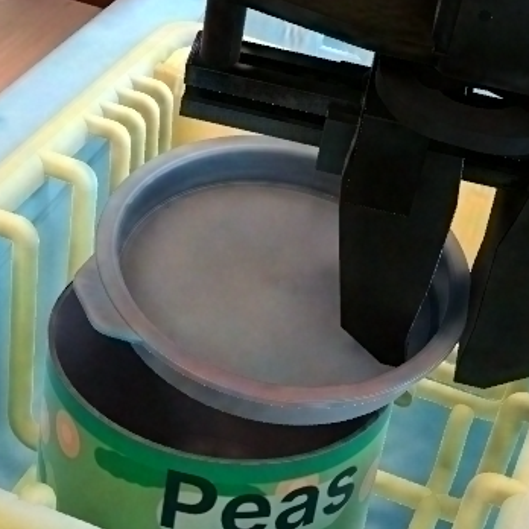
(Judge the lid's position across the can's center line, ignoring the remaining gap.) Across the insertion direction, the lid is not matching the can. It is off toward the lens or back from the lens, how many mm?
Back from the lens, 1.7 mm.
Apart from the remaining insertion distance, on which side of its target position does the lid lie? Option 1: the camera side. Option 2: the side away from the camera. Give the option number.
2
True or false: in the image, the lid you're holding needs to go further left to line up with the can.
True
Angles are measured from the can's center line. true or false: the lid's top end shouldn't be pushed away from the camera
false
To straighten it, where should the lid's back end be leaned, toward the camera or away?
It should be leaned away from the camera.
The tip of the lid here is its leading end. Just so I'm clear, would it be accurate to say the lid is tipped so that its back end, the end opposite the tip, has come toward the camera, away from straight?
Yes
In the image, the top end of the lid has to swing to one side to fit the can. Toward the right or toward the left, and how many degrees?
Toward the left, 2°
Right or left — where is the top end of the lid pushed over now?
It is pushed over to the right.
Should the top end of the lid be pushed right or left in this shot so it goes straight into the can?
Left.
